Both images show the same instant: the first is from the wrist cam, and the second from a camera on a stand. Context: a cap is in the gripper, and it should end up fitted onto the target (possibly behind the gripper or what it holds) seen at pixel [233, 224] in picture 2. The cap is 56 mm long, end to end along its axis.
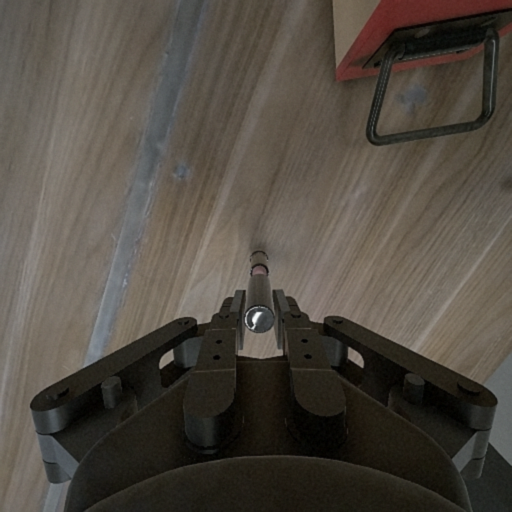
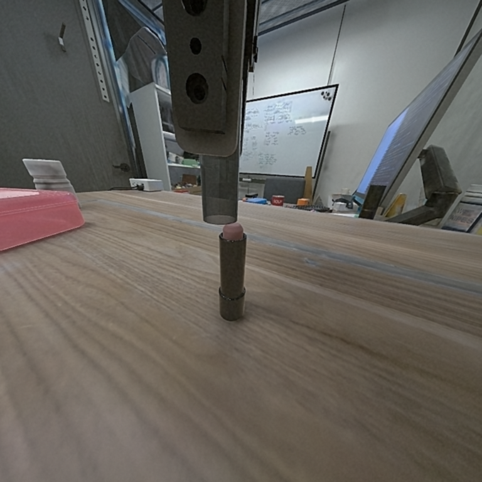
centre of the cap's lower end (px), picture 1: (259, 284)
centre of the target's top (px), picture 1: (259, 275)
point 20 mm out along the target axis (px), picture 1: (259, 284)
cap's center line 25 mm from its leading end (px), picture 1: (259, 297)
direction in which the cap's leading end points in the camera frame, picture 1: [0.02, -0.24, 0.97]
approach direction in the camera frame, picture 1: [0.00, -0.25, 0.97]
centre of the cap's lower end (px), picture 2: (220, 219)
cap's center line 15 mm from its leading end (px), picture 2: (220, 190)
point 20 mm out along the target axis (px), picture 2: (233, 185)
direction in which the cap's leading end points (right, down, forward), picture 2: [-0.05, 0.91, 0.42]
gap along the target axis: 2.2 mm
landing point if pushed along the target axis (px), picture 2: (220, 223)
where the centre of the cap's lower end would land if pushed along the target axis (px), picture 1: (259, 283)

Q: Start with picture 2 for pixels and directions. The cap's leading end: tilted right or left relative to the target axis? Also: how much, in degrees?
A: 1 degree left

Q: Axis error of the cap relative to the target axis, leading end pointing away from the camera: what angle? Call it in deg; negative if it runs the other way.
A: 0

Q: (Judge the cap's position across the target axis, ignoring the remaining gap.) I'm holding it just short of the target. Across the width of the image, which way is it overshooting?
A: To the left.
